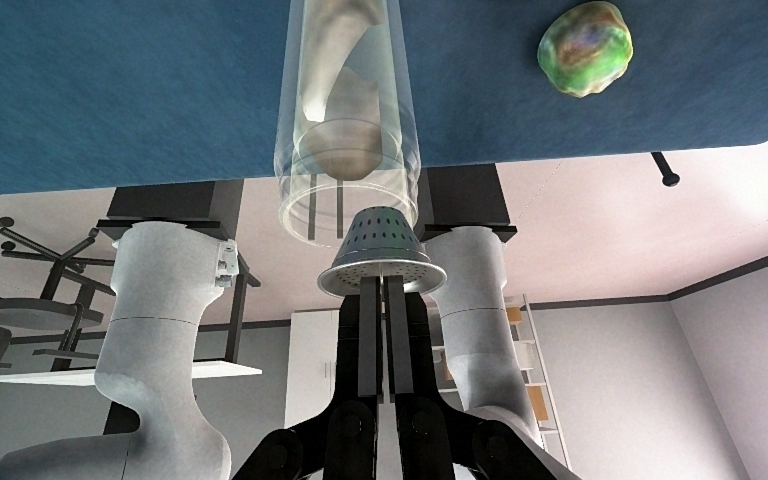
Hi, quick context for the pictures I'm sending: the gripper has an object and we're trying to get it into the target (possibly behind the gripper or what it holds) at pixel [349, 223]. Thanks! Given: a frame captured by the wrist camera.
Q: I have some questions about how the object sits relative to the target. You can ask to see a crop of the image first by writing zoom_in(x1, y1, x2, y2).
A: zoom_in(260, 10, 610, 360)
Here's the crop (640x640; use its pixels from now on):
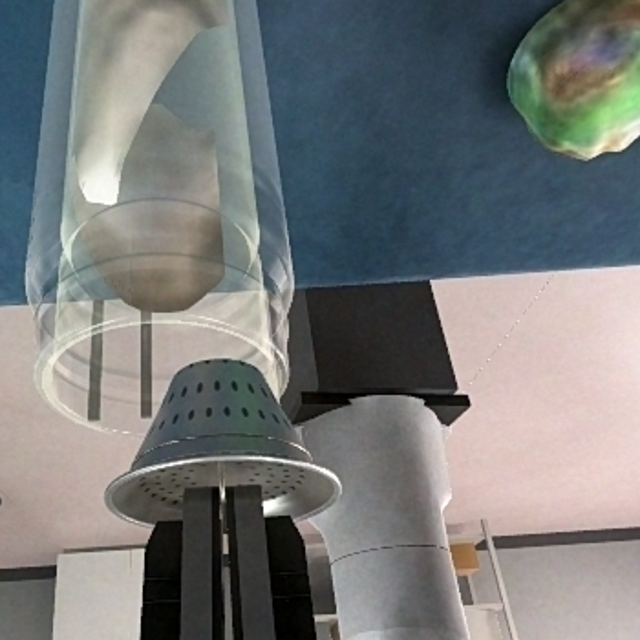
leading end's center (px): (218, 382)
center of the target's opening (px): (164, 390)
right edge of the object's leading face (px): (266, 381)
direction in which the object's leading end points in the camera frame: [-0.05, -0.90, 0.44]

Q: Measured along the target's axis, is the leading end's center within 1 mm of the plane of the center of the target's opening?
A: yes
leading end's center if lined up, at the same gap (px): (164, 391)
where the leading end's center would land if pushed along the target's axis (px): (218, 381)

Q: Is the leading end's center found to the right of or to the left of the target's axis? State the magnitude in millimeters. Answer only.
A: right, 11.8 mm

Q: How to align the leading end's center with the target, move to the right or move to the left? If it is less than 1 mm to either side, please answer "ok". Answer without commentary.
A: left

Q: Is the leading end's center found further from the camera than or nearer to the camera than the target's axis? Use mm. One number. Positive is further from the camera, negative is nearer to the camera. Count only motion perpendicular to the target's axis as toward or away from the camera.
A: -3.0

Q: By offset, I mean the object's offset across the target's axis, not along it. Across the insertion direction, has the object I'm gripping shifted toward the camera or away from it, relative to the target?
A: It has shifted toward the camera.

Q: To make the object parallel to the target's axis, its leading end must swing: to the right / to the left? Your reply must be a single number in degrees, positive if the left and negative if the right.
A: 1
